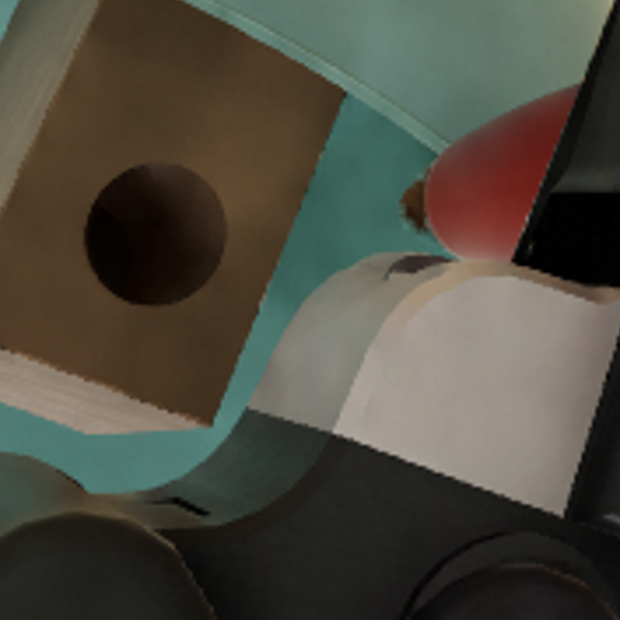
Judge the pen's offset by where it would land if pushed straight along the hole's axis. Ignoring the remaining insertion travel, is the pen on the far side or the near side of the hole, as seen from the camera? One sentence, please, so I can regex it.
It is on the far side.

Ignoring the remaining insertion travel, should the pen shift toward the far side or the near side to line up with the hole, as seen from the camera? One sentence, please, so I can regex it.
It should shift toward the near side.

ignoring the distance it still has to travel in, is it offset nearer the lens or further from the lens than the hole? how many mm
further from the lens, 6 mm

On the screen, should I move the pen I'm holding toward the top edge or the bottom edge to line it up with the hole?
top

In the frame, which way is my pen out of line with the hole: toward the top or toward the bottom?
bottom

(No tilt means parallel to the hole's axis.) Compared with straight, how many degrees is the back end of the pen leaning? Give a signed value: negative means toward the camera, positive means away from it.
-2°
